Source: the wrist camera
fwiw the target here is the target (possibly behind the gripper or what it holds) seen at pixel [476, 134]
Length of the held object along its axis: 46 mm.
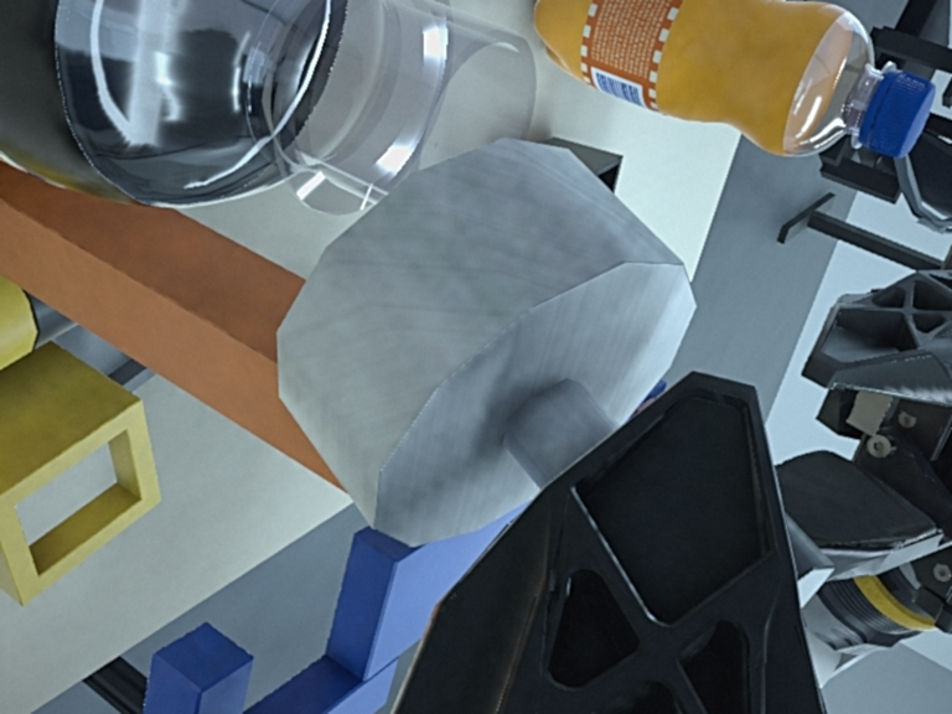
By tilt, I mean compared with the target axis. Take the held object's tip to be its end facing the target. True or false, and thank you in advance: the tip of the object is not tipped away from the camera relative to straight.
False
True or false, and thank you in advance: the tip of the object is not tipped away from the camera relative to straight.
False
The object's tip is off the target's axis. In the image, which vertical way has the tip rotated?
Up
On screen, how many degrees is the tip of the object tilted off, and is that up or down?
19°, up
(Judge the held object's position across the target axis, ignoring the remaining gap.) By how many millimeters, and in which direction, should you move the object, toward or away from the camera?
12 mm away from the camera
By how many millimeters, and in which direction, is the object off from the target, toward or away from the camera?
12 mm toward the camera
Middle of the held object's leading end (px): (438,290)
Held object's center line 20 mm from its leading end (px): (555,428)
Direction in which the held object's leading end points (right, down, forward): [-0.58, -0.69, 0.44]
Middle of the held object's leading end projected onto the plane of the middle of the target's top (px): (362,252)
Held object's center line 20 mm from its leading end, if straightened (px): (602,373)
